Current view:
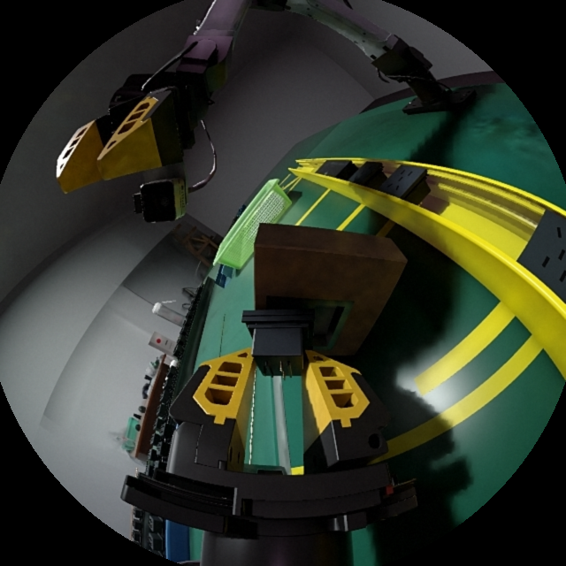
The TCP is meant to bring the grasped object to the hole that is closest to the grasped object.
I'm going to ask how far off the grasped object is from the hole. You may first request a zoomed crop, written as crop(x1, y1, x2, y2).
crop(180, 190, 400, 410)
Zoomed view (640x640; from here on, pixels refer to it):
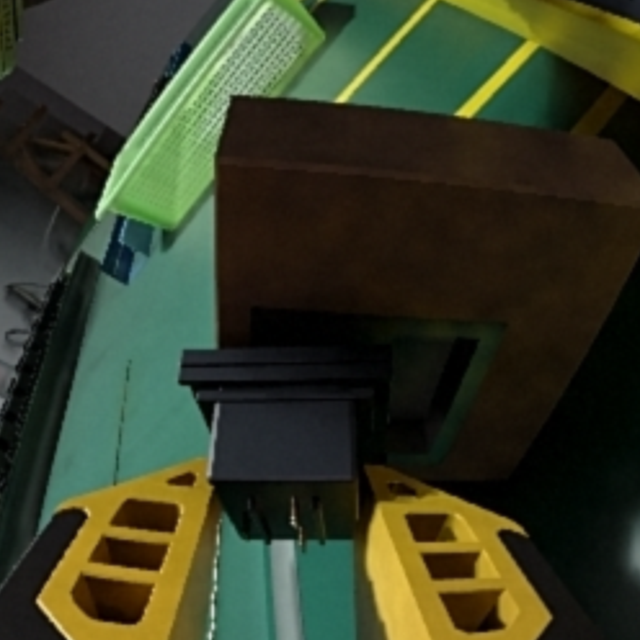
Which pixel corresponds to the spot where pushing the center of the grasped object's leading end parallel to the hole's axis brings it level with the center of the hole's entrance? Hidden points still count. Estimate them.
(295, 389)
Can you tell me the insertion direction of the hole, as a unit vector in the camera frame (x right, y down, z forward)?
[0.01, -0.64, 0.76]
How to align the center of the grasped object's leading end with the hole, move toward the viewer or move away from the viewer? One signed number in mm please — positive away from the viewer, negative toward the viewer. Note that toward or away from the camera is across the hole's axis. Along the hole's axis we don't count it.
5.1
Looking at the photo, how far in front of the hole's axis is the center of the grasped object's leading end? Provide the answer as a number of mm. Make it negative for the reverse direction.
5.1
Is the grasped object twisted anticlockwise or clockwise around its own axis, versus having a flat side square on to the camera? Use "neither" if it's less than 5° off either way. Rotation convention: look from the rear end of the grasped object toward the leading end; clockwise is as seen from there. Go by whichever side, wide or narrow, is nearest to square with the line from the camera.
anticlockwise
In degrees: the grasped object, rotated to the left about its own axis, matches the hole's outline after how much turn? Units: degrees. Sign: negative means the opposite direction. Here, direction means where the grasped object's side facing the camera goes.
-10
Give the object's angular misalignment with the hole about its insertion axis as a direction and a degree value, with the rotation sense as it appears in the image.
anticlockwise 10 deg
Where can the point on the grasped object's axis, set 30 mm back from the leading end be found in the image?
(290, 524)
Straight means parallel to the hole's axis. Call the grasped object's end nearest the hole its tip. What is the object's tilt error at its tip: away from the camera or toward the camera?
The tip is off by 7° toward the camera.
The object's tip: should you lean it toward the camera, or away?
away
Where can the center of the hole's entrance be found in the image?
(362, 400)
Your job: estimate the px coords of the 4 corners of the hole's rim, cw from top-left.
(274, 326), (480, 338), (429, 454), (264, 447)
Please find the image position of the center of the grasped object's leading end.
(294, 402)
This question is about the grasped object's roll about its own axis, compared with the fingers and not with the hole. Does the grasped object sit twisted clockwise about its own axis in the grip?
no
